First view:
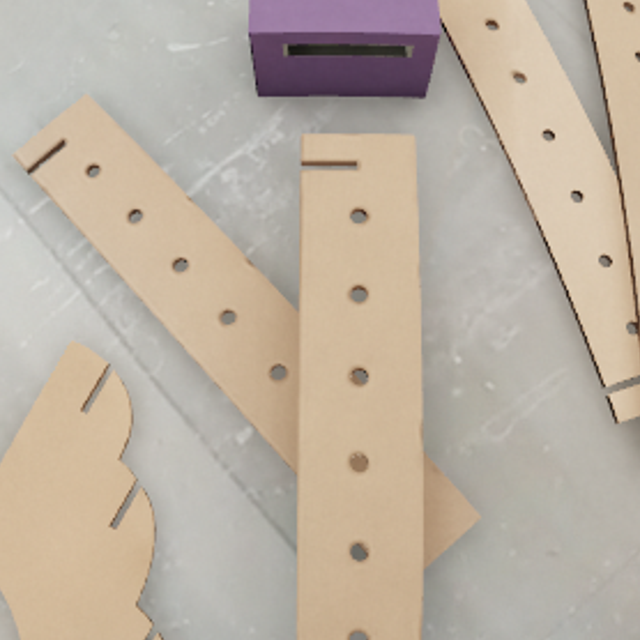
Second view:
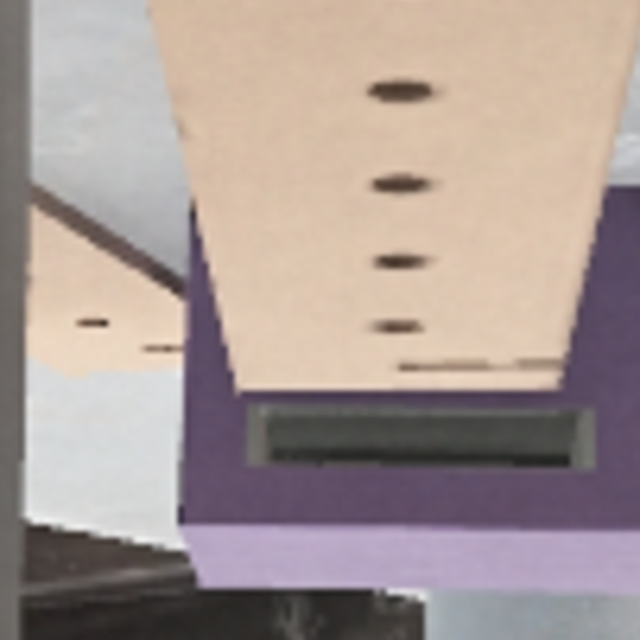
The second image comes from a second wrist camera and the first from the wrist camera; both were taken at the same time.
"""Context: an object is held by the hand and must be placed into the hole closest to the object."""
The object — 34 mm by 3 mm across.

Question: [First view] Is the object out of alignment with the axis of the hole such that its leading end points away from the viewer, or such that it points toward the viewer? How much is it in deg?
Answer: away, 0.5 degrees
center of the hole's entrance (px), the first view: [347, 50]
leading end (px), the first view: [357, 136]
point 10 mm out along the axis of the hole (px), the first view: [348, 75]
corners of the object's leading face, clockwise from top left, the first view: [300, 134], [415, 135], [414, 139], [301, 138]
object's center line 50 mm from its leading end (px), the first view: [359, 291]
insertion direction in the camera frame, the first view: [0.00, -1.00, 0.03]
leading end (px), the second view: [397, 375]
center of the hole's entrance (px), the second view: [420, 437]
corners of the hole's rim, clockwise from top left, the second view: [260, 407], [580, 410], [582, 467], [259, 463]
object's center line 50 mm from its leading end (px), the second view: [397, 248]
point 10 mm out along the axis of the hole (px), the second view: [420, 417]
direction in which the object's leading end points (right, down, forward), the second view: [0.03, 0.44, 0.90]
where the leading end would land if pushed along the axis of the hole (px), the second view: [399, 440]
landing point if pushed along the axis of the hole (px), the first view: [355, 49]
